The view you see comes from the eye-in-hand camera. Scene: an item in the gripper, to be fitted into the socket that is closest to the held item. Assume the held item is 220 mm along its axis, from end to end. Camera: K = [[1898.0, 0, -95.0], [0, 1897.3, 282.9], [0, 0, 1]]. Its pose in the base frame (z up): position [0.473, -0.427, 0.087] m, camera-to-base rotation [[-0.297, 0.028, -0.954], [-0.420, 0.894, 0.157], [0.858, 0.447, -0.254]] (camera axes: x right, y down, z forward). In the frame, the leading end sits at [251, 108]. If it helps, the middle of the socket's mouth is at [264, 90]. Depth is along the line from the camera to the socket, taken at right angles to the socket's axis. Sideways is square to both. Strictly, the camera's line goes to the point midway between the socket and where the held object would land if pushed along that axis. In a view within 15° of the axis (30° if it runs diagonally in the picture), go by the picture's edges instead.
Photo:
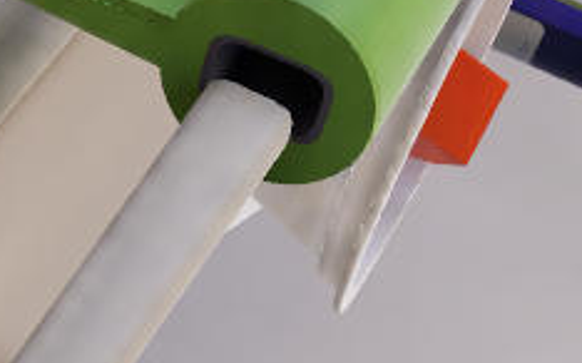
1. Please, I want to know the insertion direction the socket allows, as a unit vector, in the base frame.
[-0.77, -0.64, 0.00]
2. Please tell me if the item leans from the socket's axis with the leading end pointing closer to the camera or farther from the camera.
closer
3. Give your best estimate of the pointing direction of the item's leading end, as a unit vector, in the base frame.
[-0.62, -0.79, 0.03]
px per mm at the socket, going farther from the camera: 13.2
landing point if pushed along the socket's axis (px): [263, 91]
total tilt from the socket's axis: 12°
